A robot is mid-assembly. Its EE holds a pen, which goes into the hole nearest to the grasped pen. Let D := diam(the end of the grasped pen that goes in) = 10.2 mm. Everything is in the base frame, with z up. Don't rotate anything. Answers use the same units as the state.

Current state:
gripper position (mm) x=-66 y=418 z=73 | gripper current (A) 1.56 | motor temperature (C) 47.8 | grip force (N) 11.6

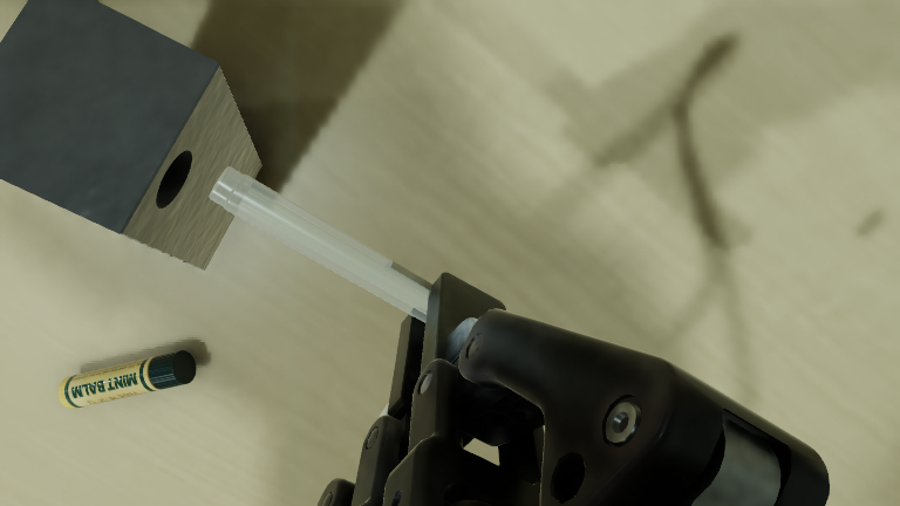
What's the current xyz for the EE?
x=-66 y=418 z=73
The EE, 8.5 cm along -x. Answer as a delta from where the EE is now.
x=-85 y=0 z=0
